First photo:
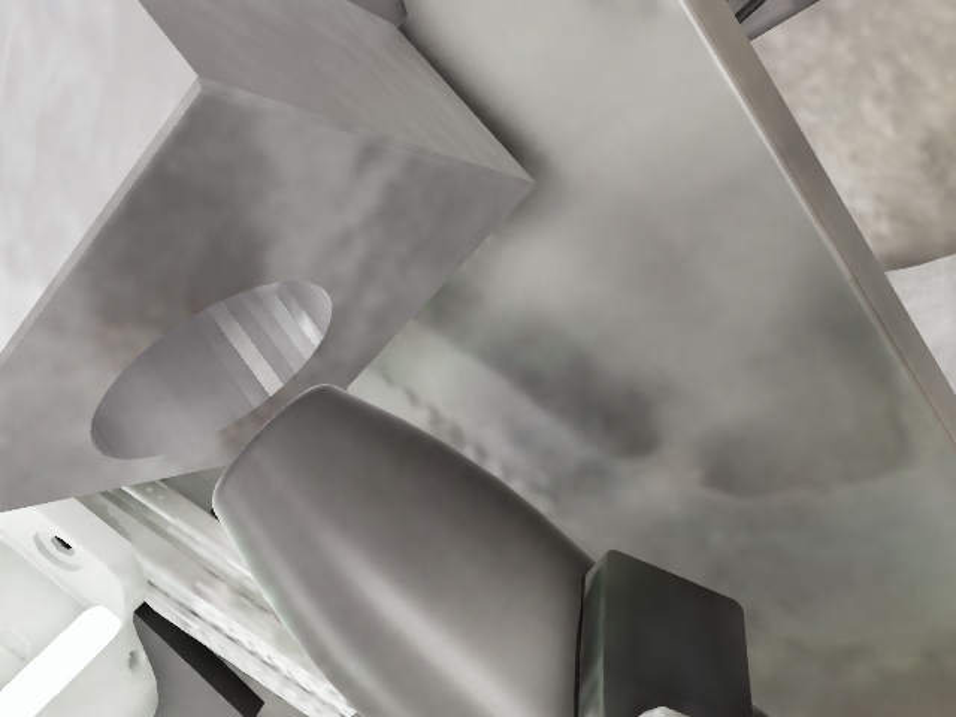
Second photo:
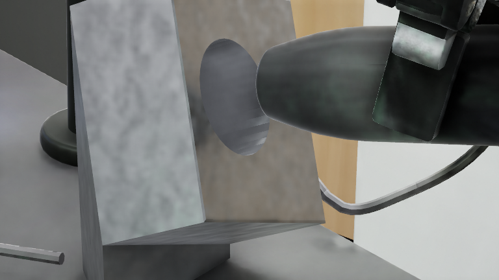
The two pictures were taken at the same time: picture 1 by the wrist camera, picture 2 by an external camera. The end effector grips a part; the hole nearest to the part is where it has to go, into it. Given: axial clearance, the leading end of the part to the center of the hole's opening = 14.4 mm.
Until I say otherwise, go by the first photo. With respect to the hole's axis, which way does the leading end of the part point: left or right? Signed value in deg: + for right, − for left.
-11
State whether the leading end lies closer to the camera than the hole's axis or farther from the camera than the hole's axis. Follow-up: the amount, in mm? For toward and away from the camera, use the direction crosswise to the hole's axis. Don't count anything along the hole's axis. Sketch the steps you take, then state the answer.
The first photo: leading end at (268,440), hole at (219,373)
The second photo: leading end at (270,82), hole at (235,96)
Let g be the gap along the axis, d the offset away from the first photo's camera, and s the offset to the right in the first photo
s ≈ 0.2 mm
In the first photo it looks 12.3 mm out along the axis: 0.91 g + 0.41 d = 12.3
In the second photo it looks 13.1 mm out along the axis: 0.84 g - 0.4 d + 0.36 s = 13.1
Solving: g = 14.5 mm, d = -2.2 mm
Final answer: Closer, 2.2 mm
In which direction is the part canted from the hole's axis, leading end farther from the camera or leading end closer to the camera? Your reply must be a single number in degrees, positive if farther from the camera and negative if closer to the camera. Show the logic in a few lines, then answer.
If it were straight, the part would be seen about 71° from end-on
It's seen about 79° from end-on
Its rear end leans 79 - 71 = 8° farther from the camera, so its leading end points closer to the camera
Final answer: -8
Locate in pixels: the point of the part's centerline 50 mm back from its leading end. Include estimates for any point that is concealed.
(516,668)
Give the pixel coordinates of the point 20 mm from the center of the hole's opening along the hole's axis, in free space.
(290,473)
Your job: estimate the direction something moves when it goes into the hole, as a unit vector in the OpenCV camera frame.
[-0.61, -0.75, 0.26]
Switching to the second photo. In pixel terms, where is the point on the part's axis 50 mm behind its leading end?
(402,83)
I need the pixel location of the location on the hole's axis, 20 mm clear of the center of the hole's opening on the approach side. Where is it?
(282,83)
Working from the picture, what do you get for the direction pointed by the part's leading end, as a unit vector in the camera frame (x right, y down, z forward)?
[-0.87, -0.02, 0.49]
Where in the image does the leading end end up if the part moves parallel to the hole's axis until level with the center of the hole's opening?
(237,92)
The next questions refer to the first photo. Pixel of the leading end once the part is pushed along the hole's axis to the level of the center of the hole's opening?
(216,368)
